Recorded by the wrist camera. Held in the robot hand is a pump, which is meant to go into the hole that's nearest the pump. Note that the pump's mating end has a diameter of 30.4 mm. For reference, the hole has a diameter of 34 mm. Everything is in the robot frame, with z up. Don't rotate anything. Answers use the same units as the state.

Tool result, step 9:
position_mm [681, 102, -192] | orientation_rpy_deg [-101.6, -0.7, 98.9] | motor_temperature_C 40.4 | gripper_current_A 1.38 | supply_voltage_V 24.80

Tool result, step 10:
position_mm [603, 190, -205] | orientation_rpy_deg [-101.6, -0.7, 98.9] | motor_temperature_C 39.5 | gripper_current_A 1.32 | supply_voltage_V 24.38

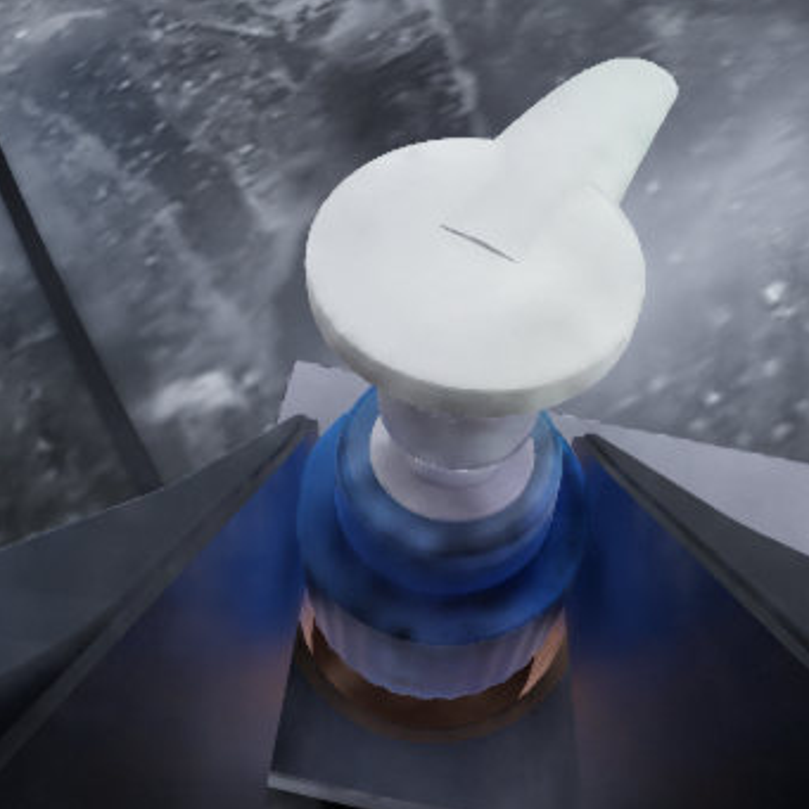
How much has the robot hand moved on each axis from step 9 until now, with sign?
[-78, 88, -13]
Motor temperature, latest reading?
39.5 C
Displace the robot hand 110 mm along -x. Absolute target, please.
[493, 190, -205]
